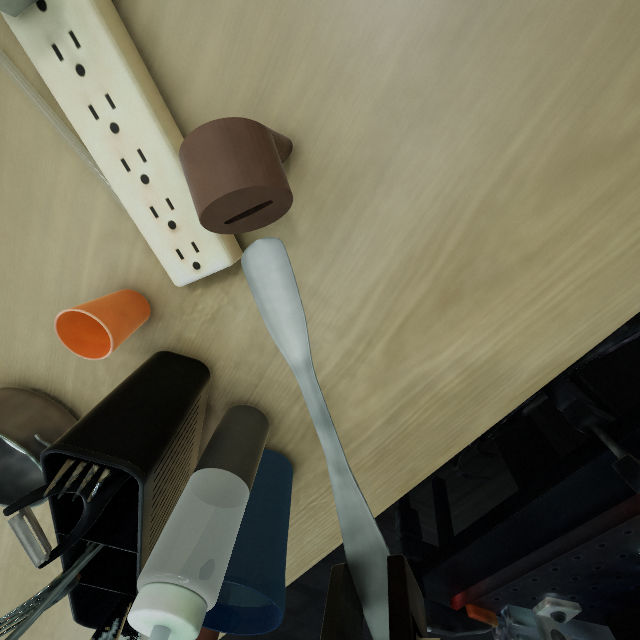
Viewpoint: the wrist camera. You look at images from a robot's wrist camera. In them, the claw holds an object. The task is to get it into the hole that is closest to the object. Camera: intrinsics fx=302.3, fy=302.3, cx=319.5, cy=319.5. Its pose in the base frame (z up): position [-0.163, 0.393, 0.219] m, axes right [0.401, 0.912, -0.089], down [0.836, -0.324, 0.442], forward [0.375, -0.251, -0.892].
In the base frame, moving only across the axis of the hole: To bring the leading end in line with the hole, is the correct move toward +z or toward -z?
-z
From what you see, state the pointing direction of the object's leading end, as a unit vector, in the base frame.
[-0.89, -0.03, -0.46]
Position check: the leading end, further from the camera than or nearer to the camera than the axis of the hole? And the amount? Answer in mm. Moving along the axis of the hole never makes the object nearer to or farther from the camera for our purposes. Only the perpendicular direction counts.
nearer, 4.1 mm
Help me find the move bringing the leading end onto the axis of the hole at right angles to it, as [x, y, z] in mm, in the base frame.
[1.7, -1.5, -3.4]
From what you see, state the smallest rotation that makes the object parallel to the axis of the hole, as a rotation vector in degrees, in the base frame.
[1, 2, -1]
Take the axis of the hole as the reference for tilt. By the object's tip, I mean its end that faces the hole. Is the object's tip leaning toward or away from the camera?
It's leaning away from the camera.
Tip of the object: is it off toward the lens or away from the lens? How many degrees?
Away from the lens, 2°
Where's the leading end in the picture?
(257, 240)
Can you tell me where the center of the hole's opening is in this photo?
(248, 212)
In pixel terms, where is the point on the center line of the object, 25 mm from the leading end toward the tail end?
(275, 291)
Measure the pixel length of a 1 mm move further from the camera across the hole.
1.0
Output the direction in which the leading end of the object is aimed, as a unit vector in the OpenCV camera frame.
[-0.34, -0.94, 0.08]
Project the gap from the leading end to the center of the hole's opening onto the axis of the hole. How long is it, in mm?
15.4 mm
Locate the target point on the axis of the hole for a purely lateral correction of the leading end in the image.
(258, 243)
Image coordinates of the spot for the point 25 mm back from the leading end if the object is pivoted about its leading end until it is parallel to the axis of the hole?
(274, 291)
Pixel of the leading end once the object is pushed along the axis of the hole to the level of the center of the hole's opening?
(247, 208)
